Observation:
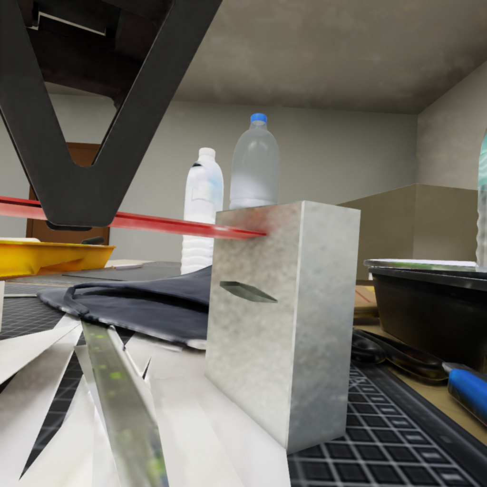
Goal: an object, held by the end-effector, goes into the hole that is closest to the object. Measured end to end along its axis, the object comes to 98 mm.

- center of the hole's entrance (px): (244, 291)
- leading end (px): (238, 234)
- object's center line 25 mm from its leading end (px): (181, 227)
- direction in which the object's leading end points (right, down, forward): [0.85, 0.09, 0.51]
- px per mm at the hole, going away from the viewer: 1.3
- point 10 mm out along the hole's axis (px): (221, 291)
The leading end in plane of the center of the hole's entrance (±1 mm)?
yes
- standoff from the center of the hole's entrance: 0.3 mm
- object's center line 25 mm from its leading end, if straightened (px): (181, 229)
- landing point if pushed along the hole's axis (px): (239, 234)
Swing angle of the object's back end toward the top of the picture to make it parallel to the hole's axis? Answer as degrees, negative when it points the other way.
-1
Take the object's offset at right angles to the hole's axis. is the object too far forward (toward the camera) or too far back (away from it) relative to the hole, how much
too far back, 6.2 mm
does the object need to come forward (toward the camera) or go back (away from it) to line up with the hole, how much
forward, 6.2 mm
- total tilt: 1°
